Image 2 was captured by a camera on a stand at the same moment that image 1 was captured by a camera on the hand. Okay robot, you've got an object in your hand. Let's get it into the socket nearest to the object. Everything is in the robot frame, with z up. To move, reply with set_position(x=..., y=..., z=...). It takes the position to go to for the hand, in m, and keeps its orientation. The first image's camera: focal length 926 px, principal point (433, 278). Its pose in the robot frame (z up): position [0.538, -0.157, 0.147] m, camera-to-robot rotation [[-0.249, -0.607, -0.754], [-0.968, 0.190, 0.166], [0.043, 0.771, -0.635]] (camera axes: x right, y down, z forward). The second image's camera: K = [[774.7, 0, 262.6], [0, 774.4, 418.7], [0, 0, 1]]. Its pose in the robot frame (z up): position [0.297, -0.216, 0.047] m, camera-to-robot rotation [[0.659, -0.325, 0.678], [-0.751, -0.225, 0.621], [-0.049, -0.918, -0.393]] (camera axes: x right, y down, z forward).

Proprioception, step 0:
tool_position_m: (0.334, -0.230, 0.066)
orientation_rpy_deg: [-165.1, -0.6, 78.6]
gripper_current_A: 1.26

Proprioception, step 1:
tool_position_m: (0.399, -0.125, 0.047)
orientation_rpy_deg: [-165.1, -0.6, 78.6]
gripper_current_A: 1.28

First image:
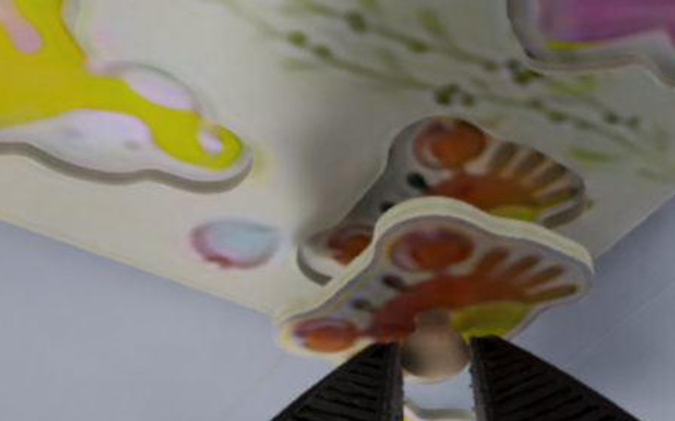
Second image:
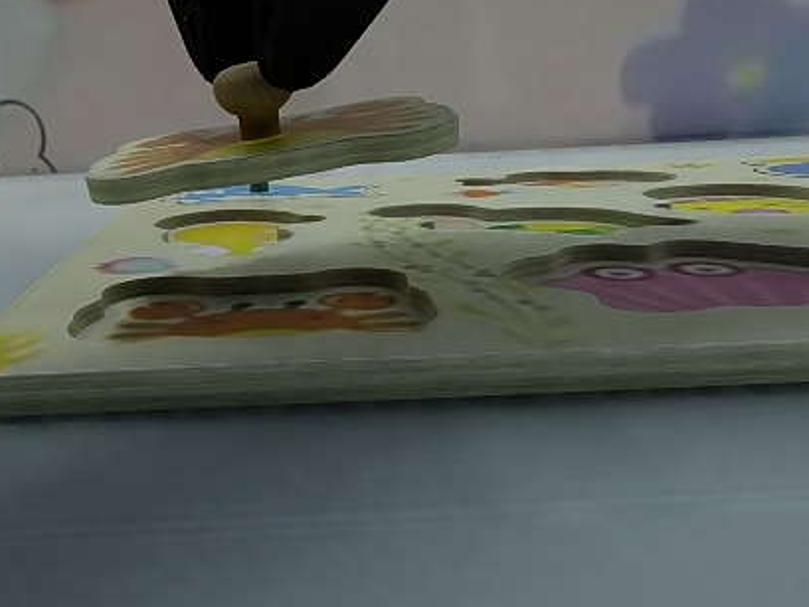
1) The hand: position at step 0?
(0.334, -0.230, 0.066)
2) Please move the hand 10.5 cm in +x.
set_position(x=0.504, y=-0.125, z=0.047)
